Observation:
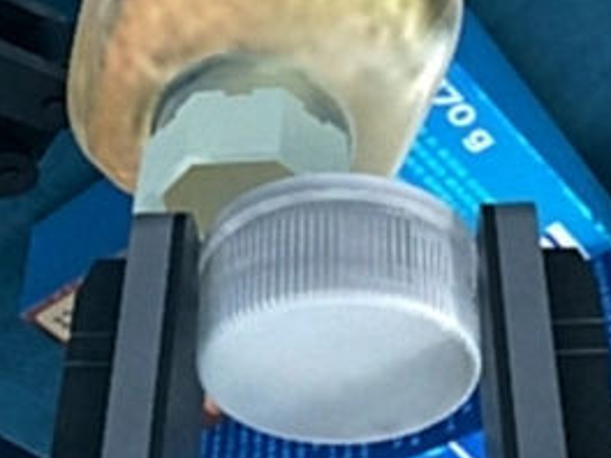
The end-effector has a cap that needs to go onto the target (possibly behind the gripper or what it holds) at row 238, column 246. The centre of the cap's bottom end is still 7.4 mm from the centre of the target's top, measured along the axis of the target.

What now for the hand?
Swing the cap's tail end 10 degrees nearer to the camera, pivoting on its leading end. Shift the cap 12.5 mm to the left and 2.3 mm further from the camera. Then guide it straight on.
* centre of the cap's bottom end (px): [338, 264]
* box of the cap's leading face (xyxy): [199, 171, 477, 341]
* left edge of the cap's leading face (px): [198, 260]
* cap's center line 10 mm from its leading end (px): [338, 326]
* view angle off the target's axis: 41 degrees
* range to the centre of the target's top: 16.1 cm
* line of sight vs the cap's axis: 52 degrees
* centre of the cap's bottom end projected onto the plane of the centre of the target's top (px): [338, 228]
